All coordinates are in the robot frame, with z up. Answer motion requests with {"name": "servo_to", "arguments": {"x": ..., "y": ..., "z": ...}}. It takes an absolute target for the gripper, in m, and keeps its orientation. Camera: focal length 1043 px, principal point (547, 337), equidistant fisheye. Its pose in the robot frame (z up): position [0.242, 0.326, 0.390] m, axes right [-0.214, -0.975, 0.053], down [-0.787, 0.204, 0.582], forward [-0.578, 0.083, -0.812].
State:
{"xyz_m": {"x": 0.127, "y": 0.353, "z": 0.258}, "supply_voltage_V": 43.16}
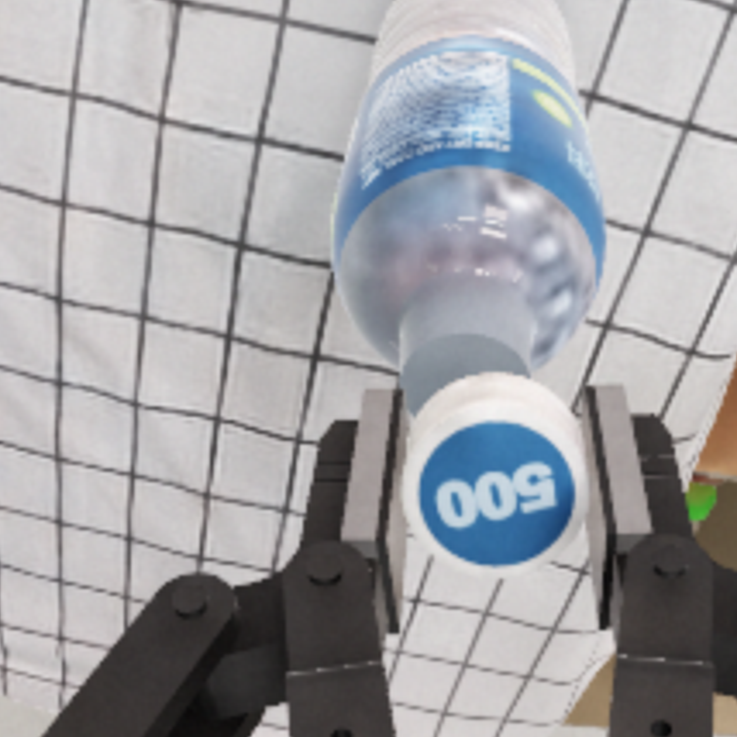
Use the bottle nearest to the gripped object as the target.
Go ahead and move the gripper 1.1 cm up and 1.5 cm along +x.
{"name": "servo_to", "arguments": {"x": 0.142, "y": 0.353, "z": 0.269}}
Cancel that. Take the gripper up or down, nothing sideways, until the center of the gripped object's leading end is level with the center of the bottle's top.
{"name": "servo_to", "arguments": {"x": 0.127, "y": 0.353, "z": 0.237}}
